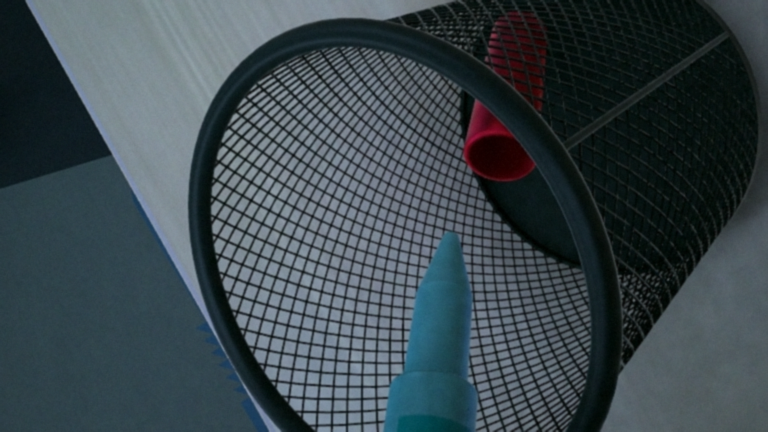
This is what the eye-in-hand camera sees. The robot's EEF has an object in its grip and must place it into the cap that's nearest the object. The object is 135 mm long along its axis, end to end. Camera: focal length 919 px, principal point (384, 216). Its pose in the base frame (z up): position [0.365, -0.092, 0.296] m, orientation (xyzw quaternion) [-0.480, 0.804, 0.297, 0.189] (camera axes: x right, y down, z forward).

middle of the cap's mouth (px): (499, 157)
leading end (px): (451, 235)
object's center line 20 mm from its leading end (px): (441, 318)
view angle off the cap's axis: 47.0°
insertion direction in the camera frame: [0.19, -0.76, 0.62]
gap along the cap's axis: 26.0 mm
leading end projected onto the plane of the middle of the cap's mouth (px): (468, 143)
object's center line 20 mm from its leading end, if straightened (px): (435, 316)
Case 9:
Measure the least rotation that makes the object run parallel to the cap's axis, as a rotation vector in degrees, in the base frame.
[-1, 4, -1]
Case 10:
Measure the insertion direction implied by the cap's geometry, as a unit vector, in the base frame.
[0.60, 0.00, -0.80]
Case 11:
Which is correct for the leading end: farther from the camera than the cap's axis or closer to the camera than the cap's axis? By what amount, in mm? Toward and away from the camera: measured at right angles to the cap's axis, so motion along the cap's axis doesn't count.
2.7 mm closer
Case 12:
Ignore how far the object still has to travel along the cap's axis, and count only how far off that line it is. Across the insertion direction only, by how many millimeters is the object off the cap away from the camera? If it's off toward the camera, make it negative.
-2.7 mm
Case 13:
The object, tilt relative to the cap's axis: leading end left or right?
left
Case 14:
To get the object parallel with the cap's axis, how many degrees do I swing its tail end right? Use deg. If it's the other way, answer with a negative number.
-3.6
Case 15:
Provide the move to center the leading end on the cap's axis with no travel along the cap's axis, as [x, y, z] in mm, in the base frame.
[-5.9, -2.6, -4.4]
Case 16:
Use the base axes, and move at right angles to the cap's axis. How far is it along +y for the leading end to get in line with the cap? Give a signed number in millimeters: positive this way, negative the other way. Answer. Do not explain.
-2.6
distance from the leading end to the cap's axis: 7.8 mm
